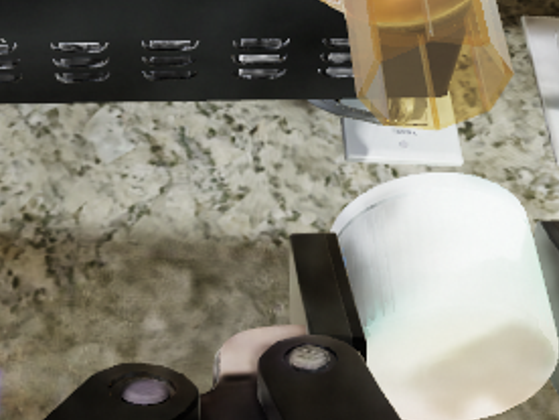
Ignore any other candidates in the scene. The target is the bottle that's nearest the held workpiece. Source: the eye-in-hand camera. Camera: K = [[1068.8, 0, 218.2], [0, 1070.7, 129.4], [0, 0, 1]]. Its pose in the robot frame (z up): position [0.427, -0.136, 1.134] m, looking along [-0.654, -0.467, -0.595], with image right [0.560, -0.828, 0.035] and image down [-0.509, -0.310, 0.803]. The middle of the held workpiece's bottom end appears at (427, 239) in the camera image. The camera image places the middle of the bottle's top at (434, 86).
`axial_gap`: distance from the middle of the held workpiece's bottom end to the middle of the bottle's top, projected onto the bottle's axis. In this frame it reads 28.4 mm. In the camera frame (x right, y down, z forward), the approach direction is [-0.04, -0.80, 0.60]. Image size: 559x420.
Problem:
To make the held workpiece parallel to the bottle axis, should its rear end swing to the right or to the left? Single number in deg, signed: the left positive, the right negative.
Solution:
-1

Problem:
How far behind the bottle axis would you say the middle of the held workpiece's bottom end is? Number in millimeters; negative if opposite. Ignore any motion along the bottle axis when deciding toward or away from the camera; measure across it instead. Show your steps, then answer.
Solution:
Leading end at (427, 239), bottle at (434, 86)
Gap along the axis ≈ 28.4 mm
Pushed straight on, it lands at (402, 99)
Its miss has a component of 6.7 px away from the viewer
Scale that way ≈ 3.48 px/mm
Offset = 6.7 / 3.48 = 1.9 mm
Answer: 1.9

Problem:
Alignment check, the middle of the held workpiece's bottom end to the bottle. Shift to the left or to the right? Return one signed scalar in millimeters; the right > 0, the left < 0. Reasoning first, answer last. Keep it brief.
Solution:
Leading end at (427, 239), bottle at (434, 86)
Gap along the axis ≈ 28.4 mm
Pushed straight on, it lands at (402, 99)
Its miss has a component of 33.6 px to the left
Scale that way ≈ 5.84 px/mm
Offset = 33.6 / 5.84 = 5.8 mm
Answer: 5.8

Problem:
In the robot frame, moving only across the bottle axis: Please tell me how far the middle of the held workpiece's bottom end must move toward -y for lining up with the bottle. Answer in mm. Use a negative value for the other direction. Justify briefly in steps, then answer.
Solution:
Move to the right ≈ 5.8 mm, along [0.75, -0.66, 0.00]
Move away from the viewer ≈ -1.9 mm, along [-0.66, -0.75, 0.00]
y: 5.8 × -0.66 + -1.9 × -0.75 = -2.4 mm
Answer: 2.4

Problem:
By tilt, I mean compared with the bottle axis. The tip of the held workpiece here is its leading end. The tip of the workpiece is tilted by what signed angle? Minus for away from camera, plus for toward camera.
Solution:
-11°

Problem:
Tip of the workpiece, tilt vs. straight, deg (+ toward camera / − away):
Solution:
-11°

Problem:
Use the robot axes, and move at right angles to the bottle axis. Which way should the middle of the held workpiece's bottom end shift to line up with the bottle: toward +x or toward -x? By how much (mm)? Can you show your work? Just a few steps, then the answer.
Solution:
Move to the right ≈ 5.8 mm, along [0.75, -0.66, 0.00]
Move away from the viewer ≈ -1.9 mm, along [-0.66, -0.75, 0.00]
x: 5.8 × 0.75 + -1.9 × -0.66 = 5.6 mm
Answer: +x, 5.6 mm

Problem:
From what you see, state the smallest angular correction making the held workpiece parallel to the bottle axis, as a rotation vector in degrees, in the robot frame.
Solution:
[9, -6, 0]

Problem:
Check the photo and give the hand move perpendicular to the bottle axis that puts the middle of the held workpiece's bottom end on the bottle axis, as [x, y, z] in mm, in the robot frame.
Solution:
[5.6, -2.3, 0.0]

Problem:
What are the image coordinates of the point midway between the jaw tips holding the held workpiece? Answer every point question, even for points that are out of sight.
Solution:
(429, 283)

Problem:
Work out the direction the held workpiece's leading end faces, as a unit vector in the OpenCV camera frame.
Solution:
[0.03, -0.69, 0.73]

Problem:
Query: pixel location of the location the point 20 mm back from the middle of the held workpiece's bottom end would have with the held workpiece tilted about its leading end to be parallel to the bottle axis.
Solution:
(447, 355)
